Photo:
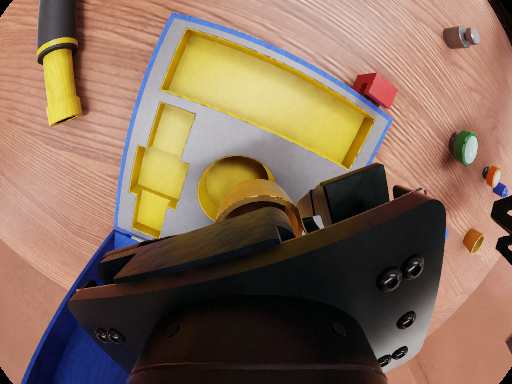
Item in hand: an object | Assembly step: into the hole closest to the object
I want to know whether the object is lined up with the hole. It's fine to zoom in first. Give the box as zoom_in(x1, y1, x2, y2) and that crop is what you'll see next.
zoom_in(140, 120, 320, 300)
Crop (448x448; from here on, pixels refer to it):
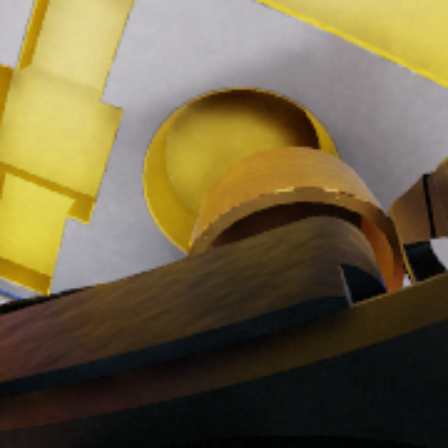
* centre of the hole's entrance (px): (242, 186)
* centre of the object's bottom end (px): (285, 220)
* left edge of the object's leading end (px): (199, 227)
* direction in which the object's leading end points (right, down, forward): [-0.11, -0.54, 0.83]
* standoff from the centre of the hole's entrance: 6 mm
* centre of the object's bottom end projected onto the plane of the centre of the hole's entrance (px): (284, 211)
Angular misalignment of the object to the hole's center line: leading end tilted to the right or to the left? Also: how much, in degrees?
left, 3°
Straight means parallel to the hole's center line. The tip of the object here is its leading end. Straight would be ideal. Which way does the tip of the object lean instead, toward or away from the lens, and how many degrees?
Toward the lens, 9°
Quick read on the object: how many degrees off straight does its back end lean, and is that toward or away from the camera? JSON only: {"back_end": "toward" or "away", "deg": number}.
{"back_end": "away", "deg": 9}
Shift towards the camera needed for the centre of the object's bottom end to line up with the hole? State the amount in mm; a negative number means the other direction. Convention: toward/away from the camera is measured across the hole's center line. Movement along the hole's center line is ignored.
9
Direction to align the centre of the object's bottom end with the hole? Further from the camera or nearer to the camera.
nearer
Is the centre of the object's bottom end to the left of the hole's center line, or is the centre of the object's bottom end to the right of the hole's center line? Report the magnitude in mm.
right, 12 mm
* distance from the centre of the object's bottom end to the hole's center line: 15 mm
